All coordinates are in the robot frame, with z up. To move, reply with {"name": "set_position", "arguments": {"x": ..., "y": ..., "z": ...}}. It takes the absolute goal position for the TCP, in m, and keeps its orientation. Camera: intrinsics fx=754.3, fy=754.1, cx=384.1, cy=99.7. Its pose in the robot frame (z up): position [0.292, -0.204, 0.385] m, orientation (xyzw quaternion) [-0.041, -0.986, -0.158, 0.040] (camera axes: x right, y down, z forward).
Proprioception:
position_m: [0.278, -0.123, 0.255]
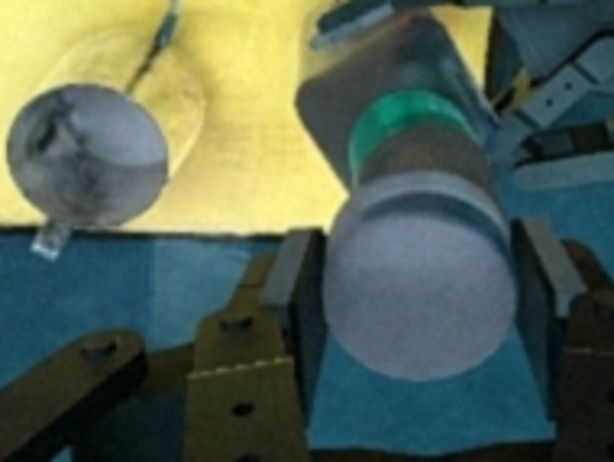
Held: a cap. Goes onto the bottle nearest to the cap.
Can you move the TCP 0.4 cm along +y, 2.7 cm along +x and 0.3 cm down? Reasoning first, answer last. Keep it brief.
Now at [0.278, -0.123, 0.255]
Move by [0.027, 0.004, -0.003]
x: 0.278 + 0.027 = 0.305
y: -0.123 + 0.004 = -0.119
z: 0.255 - 0.003 = 0.252
So: {"name": "set_position", "arguments": {"x": 0.305, "y": -0.119, "z": 0.252}}
